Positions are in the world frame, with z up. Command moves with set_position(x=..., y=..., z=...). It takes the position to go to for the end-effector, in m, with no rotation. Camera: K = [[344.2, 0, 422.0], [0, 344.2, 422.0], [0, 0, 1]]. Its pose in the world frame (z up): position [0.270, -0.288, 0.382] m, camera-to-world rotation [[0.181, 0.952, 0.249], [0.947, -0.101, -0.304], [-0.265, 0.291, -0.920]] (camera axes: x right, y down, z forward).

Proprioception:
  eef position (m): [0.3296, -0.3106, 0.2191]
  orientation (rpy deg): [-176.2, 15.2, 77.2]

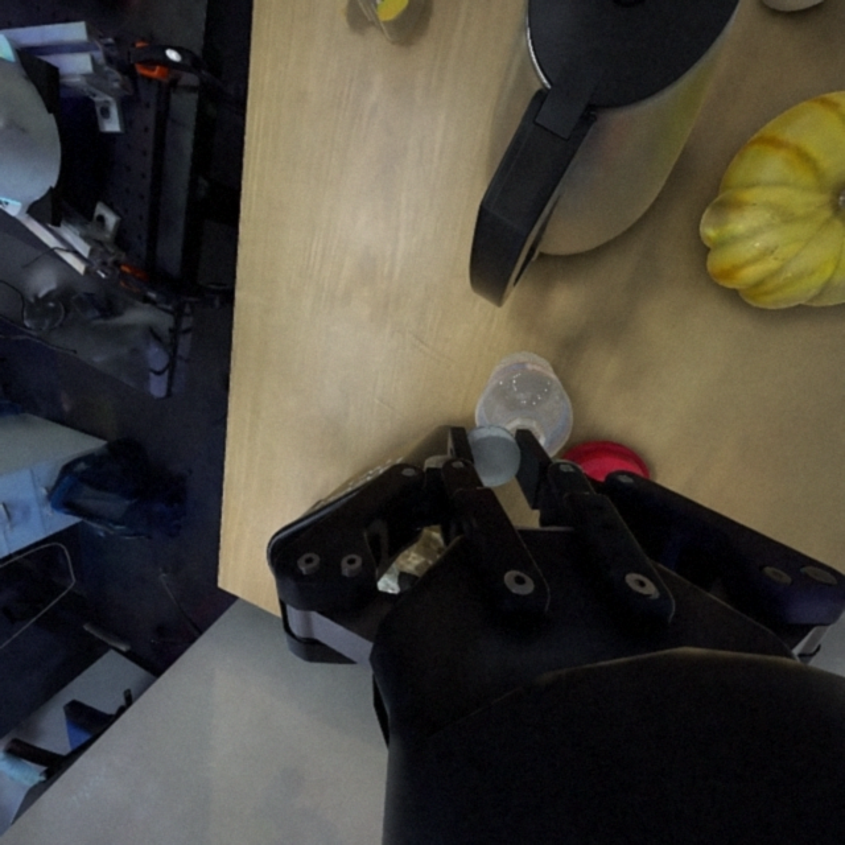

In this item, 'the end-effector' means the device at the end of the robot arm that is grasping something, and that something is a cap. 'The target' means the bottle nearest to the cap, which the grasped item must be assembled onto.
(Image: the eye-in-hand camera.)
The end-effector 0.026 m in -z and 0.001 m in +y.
set_position(x=0.3296, y=-0.3096, z=0.1931)
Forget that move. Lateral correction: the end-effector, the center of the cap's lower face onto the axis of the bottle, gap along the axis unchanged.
set_position(x=0.3365, y=-0.2945, z=0.2191)
